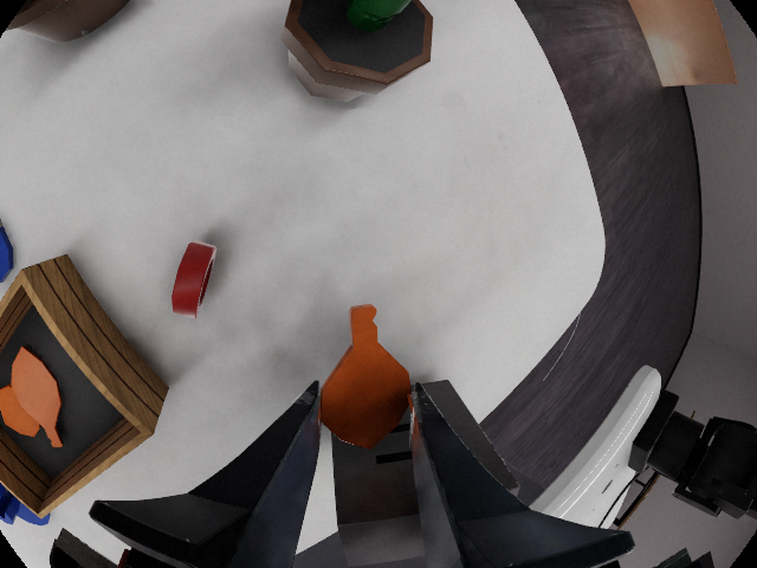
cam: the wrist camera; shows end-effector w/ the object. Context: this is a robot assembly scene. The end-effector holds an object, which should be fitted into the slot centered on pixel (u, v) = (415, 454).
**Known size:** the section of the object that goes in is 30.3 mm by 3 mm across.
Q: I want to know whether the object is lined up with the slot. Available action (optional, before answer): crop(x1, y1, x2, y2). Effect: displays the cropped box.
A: crop(170, 240, 480, 550)
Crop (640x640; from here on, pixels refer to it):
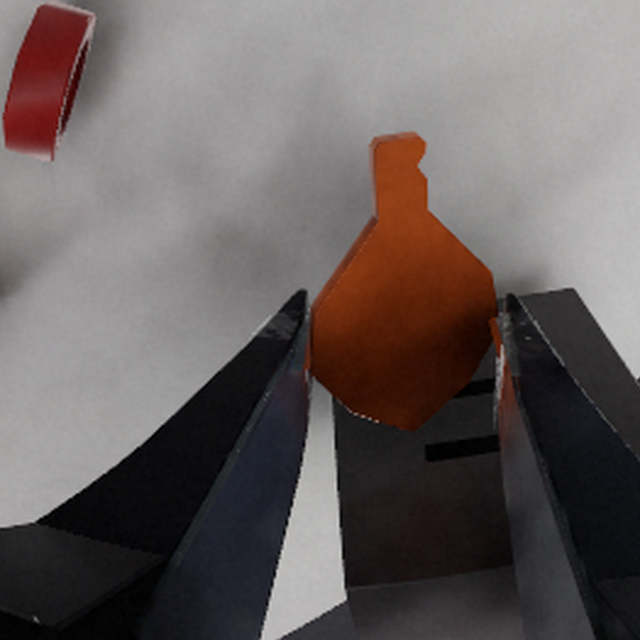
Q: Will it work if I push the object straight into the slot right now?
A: No. Turn the object 12° clockwise, as seen from its tail end. Shift the object 17.6 mm to the right and 2.2 mm away from the viewer. Then slide it straight in.
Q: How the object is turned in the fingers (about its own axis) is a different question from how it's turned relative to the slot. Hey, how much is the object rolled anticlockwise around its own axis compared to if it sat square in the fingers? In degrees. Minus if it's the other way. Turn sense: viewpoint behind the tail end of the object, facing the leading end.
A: 23
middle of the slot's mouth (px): (505, 441)
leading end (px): (411, 427)
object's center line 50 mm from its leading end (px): (398, 185)
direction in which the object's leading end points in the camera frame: [0.03, 0.96, 0.27]
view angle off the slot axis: 44°
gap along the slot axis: 6.6 mm
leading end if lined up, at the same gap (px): (506, 417)
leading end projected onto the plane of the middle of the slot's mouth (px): (413, 451)
